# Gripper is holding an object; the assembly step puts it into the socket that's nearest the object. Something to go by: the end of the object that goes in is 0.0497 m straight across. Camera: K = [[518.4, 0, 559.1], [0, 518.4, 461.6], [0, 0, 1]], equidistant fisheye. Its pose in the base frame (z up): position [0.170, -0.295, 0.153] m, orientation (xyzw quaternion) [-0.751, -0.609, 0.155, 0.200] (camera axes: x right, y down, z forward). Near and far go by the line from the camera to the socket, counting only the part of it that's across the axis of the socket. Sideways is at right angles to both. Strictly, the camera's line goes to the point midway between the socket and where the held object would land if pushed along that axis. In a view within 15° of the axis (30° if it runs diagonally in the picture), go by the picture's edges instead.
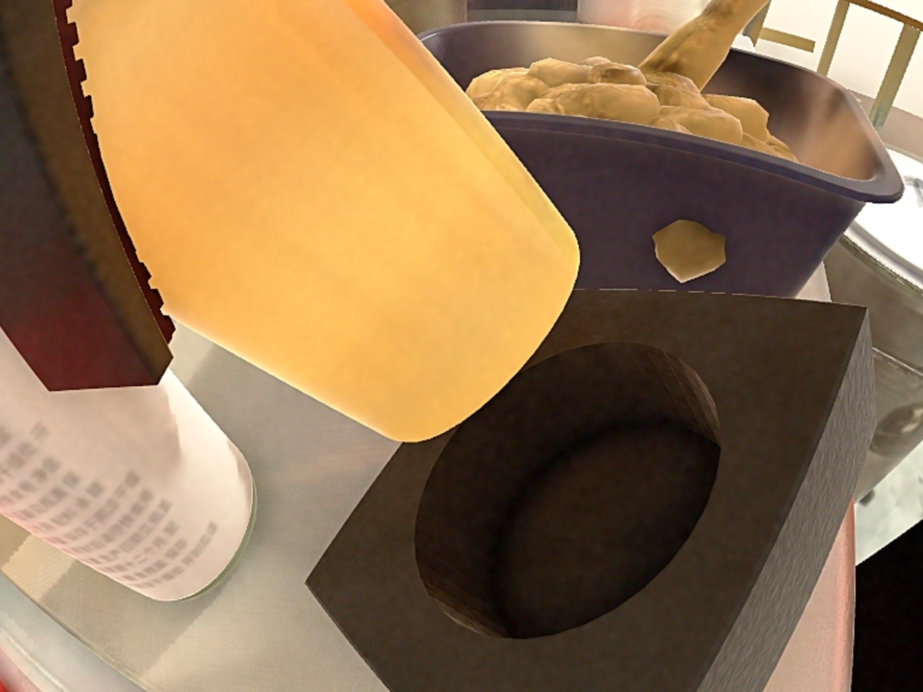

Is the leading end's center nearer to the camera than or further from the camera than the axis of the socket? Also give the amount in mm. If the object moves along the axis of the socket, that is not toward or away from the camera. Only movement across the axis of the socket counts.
19.1 mm further
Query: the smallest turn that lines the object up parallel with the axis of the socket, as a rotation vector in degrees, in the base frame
[-9, 1, -2]
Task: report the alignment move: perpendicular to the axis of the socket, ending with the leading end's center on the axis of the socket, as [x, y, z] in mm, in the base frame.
[19.2, -0.1, 5.6]
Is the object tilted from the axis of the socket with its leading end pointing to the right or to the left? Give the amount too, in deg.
8.6 degrees right
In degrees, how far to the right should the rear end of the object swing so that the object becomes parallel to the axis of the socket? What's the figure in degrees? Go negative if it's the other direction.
8.6
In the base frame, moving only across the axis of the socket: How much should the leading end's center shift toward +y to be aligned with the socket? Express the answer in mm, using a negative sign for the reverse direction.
-0.1
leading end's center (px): (474, 329)
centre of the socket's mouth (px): (547, 468)
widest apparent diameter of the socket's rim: 347 px
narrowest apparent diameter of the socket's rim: 244 px
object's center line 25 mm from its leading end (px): (362, 233)
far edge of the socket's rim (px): (489, 395)
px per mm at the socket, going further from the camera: 4.3
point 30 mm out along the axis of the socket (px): (427, 336)
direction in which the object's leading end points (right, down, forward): [0.62, 0.48, 0.63]
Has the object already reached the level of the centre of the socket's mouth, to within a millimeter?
no
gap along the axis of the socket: 17.4 mm
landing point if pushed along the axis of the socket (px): (528, 394)
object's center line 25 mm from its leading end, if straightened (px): (380, 216)
